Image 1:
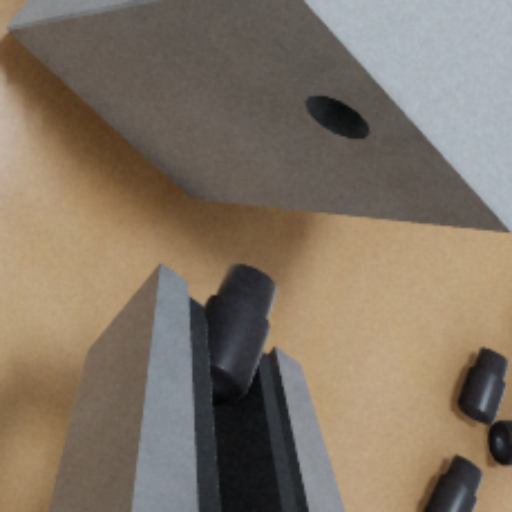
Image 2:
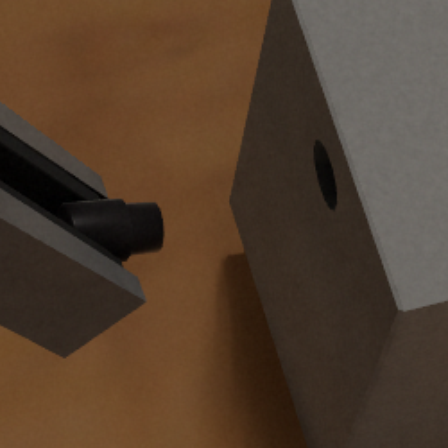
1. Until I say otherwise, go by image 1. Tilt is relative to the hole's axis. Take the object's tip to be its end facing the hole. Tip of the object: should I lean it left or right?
Right.

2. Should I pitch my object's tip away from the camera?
No.

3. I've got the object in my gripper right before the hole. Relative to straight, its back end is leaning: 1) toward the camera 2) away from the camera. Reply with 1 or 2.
1

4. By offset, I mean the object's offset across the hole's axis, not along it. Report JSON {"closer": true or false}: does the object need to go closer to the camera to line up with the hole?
{"closer": true}

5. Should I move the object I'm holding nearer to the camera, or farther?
I should move it nearer.
